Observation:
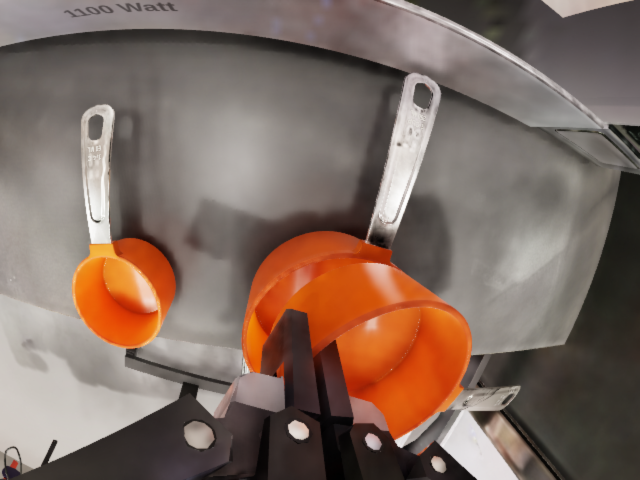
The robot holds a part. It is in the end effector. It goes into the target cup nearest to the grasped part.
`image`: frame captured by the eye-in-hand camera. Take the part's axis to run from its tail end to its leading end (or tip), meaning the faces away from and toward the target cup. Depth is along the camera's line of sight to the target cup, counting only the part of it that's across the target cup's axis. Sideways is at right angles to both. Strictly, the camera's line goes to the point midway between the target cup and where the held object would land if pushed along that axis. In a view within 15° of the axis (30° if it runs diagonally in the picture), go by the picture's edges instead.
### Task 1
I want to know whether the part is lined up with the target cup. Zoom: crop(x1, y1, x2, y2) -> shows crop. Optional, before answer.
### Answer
crop(190, 180, 490, 480)
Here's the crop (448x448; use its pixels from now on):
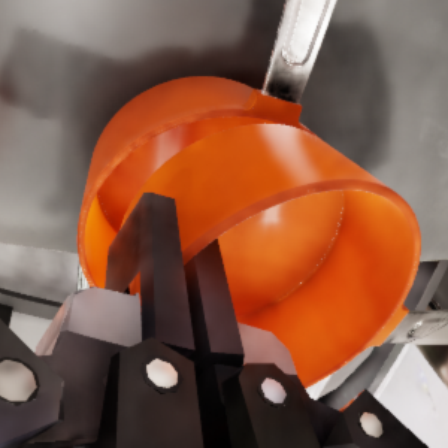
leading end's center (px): [240, 235]
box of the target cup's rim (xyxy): [84, 118, 344, 337]
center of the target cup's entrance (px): [222, 244]
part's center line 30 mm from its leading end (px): [285, 307]
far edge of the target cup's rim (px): [257, 325]

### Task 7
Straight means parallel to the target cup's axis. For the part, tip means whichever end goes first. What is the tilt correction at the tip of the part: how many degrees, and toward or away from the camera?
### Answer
5° away from the camera

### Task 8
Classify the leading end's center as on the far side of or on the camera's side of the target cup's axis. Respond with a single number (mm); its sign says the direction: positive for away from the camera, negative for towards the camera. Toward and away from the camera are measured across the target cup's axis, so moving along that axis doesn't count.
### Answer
-7.8

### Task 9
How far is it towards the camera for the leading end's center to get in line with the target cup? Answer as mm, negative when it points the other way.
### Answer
-7.8
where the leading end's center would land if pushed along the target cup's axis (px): [233, 218]
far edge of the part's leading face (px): [267, 305]
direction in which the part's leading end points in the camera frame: [-0.27, -0.32, 0.91]

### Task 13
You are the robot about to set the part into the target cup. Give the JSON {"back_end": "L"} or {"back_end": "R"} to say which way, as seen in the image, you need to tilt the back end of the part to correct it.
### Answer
{"back_end": "L"}

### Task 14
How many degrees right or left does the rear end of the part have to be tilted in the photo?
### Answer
5° left.
